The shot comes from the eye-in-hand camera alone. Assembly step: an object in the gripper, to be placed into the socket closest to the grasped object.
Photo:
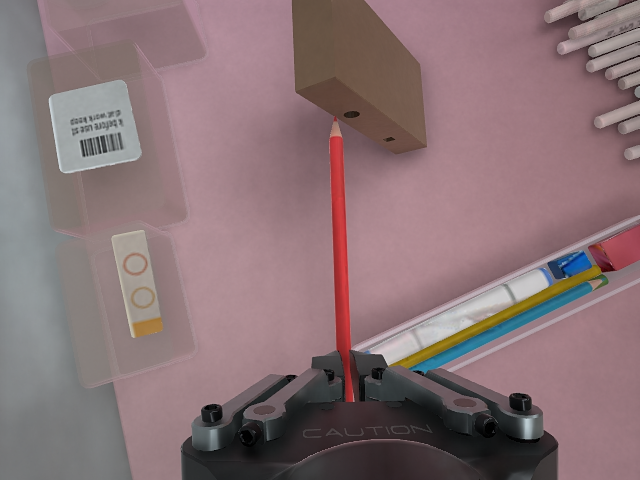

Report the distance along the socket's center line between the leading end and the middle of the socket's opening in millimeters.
2 mm
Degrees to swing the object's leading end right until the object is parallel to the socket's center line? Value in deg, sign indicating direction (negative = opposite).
-1
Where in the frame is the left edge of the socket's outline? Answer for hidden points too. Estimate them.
(343, 115)
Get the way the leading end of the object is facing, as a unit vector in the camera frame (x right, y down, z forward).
[-0.03, -0.98, 0.19]
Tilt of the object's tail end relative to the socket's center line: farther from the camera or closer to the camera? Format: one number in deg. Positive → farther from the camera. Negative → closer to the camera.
-2
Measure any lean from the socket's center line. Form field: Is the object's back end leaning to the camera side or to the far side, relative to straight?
The back end leans 2° to the camera side.
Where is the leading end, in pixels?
(335, 116)
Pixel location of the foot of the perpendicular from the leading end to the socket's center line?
(351, 117)
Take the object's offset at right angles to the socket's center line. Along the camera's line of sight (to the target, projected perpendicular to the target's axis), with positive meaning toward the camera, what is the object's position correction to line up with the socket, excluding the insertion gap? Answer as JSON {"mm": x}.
{"mm": -4}
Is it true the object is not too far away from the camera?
Yes
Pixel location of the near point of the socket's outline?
(351, 111)
